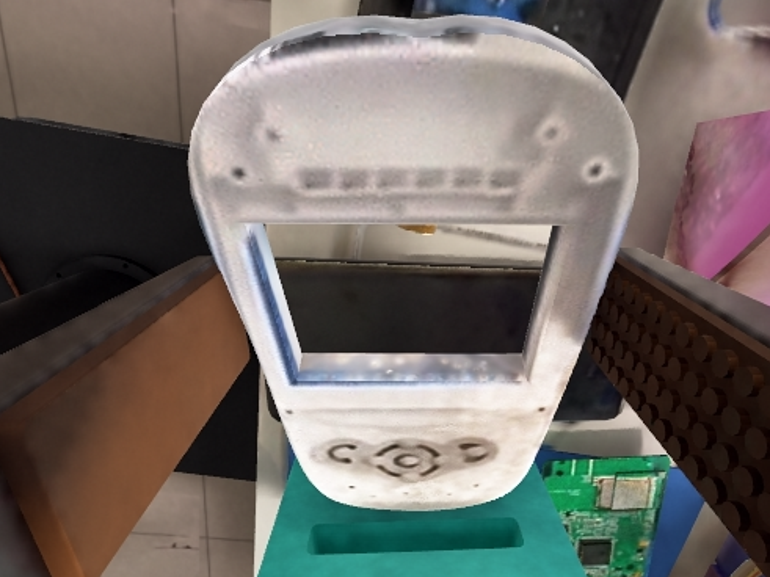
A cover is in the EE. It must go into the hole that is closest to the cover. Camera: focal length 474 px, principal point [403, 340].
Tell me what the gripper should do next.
Swing the cover's rear end 24° further from the camera, pivoting on its leading end. Shift the cover 6.7 mm nearer to the camera. Then slide it straight in.
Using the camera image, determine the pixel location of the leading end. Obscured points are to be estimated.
[417, 497]
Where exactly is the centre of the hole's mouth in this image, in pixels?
[415, 535]
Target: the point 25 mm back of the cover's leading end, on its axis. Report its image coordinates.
[417, 458]
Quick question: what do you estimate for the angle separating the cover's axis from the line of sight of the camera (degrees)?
25
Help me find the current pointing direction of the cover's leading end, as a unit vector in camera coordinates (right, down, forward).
[0.02, 0.69, 0.72]
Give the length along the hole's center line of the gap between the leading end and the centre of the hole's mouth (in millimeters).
9.1
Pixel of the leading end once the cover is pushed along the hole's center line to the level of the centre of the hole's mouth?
[417, 520]
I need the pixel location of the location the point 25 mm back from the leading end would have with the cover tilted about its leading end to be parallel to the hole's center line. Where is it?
[415, 431]
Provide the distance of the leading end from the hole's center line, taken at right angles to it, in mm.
6.8
